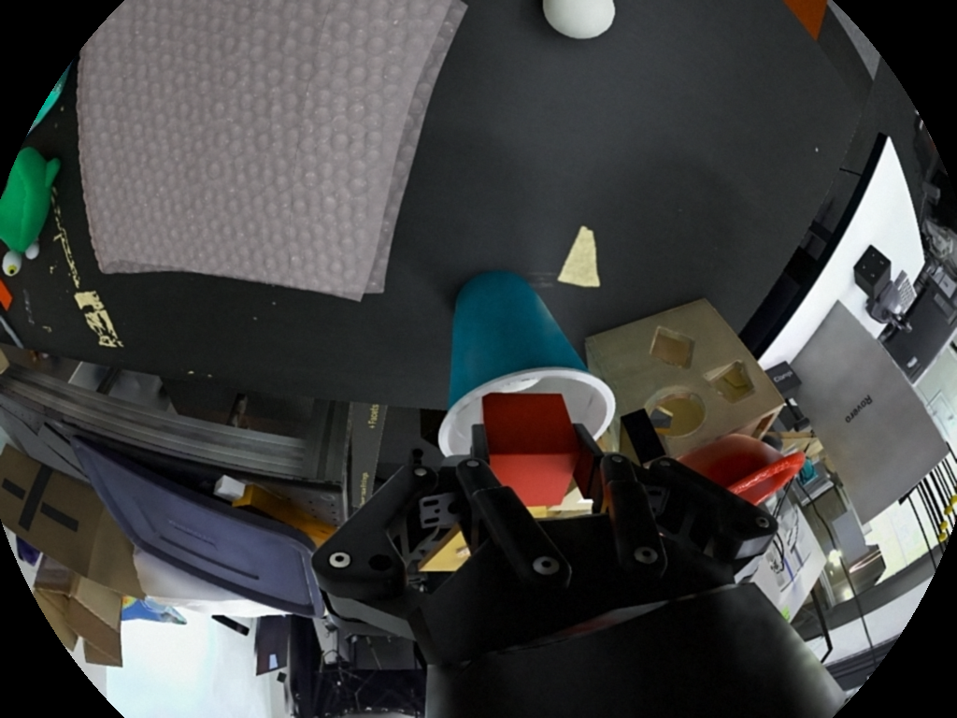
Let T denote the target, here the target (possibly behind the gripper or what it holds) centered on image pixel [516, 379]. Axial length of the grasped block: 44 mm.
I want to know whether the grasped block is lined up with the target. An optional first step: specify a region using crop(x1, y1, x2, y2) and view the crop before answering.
crop(420, 330, 630, 540)
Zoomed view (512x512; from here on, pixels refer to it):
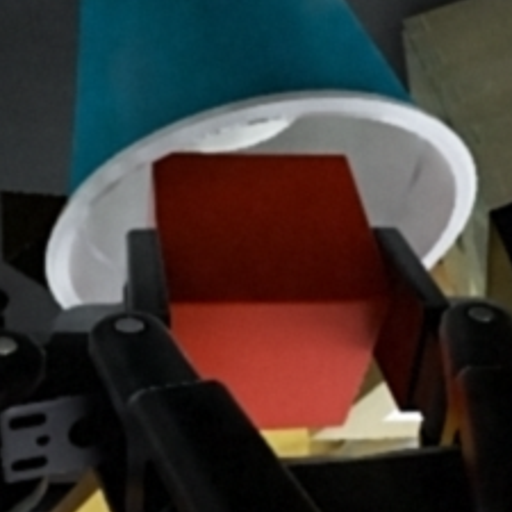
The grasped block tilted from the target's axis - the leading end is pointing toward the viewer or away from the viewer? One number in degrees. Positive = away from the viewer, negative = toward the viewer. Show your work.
If it were straight, the grasped block would be seen about 57° from end-on
It's seen about 44° from end-on
Its rear end leans 57 - 44 = 13° toward the viewer, so its leading end points away from the viewer
Answer: 13
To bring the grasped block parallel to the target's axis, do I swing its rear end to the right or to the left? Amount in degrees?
Right, 3°
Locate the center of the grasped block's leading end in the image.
x=239, y=224
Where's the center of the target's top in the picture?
x=236, y=120
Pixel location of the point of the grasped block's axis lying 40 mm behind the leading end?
x=261, y=359
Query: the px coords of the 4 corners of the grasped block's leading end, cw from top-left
x=151, y=149, x=347, y=152, x=312, y=286, x=141, y=286
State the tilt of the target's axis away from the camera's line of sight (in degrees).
50°
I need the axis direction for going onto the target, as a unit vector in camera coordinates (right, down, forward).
[-0.13, -0.70, 0.70]
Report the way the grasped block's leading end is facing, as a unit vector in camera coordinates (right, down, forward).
[-0.03, -0.55, 0.84]
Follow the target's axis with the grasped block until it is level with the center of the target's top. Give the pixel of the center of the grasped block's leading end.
x=215, y=125
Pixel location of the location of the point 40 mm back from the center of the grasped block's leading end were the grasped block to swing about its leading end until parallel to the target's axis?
x=275, y=377
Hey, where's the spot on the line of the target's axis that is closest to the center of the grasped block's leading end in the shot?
x=262, y=219
